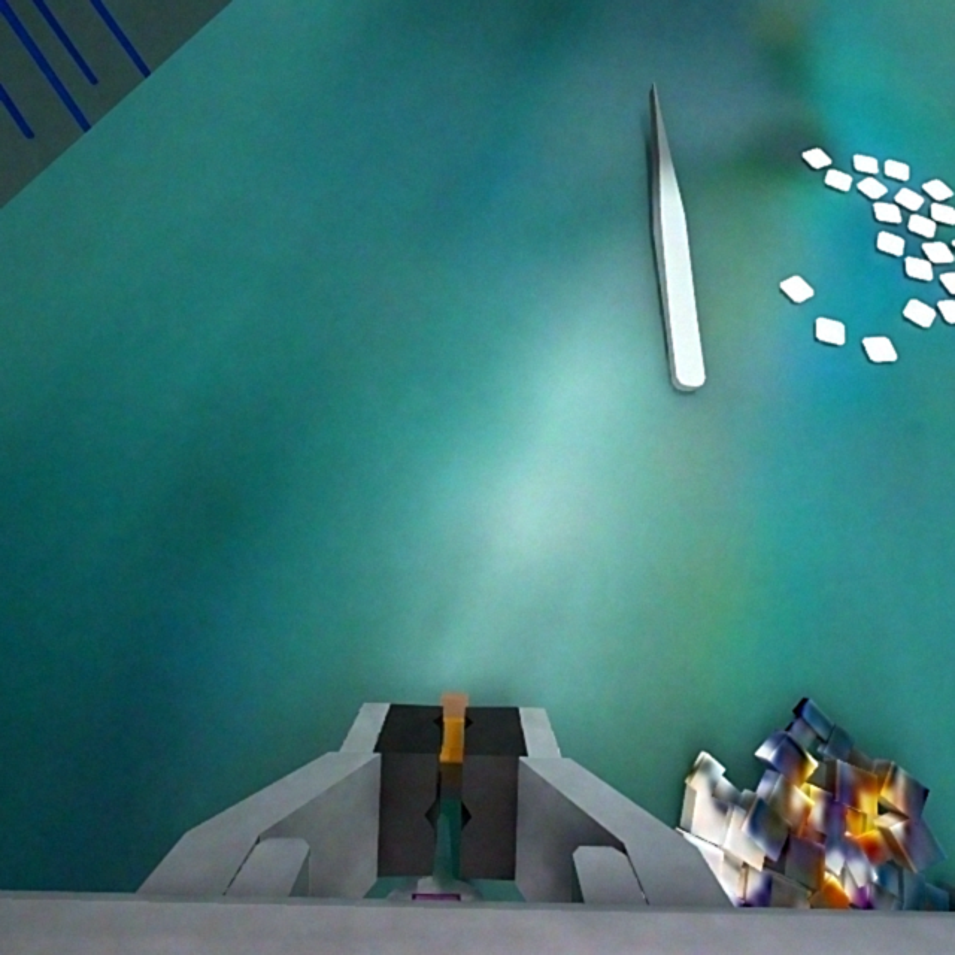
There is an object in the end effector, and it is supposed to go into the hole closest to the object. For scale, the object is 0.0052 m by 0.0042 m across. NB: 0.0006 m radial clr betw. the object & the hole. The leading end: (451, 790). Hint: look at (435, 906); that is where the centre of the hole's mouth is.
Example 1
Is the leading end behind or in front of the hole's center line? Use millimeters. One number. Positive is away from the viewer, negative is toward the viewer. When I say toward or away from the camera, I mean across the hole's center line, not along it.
9.1
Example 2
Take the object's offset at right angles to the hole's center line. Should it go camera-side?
Yes.
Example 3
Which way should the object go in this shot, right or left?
It should go left.
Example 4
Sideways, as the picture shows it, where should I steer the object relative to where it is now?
Further left
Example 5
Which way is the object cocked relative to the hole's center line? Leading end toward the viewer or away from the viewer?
away
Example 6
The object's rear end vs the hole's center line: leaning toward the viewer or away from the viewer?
toward
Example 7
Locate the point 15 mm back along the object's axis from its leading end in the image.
(454, 710)
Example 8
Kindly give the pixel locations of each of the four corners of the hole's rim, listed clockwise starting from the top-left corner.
(416, 895), (456, 896), (457, 917), (412, 917)
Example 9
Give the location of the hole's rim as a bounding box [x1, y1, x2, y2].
[412, 895, 457, 917]
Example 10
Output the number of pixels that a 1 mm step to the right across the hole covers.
6.6
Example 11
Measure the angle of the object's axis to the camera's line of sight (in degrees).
51°
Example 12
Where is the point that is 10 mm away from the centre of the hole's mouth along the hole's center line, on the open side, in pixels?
(439, 825)
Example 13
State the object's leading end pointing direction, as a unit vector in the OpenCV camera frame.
[-0.03, 1.00, 0.06]
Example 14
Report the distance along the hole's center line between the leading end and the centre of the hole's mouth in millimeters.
12.1 mm
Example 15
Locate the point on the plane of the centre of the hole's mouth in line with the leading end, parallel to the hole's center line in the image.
(448, 874)
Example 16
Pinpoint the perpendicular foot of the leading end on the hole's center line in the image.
(440, 810)
